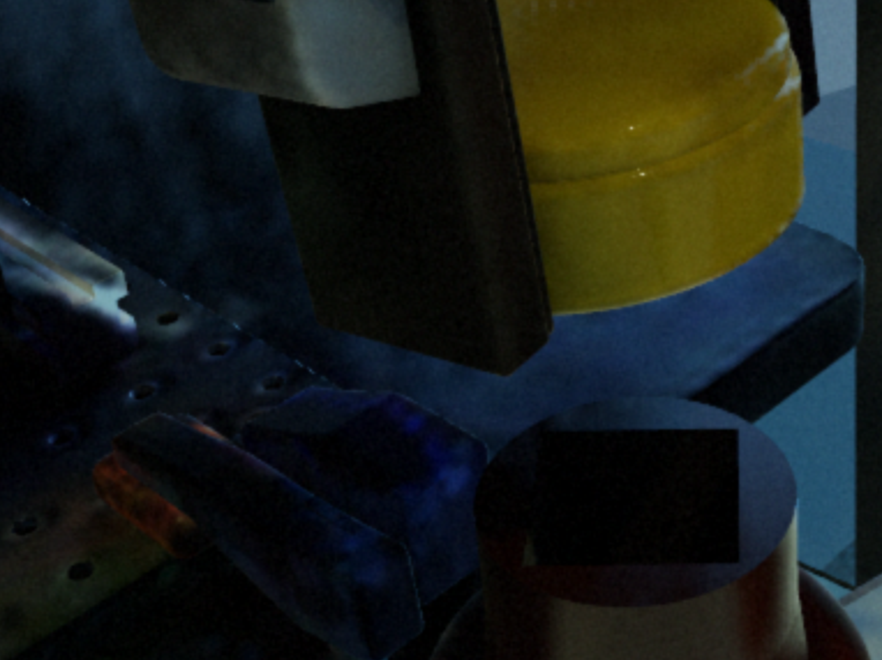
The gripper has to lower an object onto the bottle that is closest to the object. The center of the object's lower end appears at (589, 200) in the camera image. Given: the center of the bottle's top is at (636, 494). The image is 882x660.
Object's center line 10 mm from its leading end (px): (574, 103)
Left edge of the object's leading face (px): (375, 229)
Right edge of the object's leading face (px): (803, 172)
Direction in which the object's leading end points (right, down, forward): [0.11, 0.89, 0.44]
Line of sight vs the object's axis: 63 degrees
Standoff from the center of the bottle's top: 3.4 cm
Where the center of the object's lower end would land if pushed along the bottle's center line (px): (610, 489)
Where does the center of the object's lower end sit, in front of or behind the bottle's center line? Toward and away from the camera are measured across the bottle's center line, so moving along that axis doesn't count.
Behind
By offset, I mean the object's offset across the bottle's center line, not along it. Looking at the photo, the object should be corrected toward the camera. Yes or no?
Yes
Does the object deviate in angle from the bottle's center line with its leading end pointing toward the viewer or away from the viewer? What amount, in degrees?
3 degrees toward
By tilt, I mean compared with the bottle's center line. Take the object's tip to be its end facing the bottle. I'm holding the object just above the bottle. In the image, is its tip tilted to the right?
Yes
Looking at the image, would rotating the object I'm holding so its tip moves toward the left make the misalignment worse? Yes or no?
No
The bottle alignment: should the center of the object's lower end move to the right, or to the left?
Right
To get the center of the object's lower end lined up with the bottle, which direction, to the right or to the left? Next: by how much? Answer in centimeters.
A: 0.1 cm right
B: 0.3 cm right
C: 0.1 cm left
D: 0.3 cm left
B
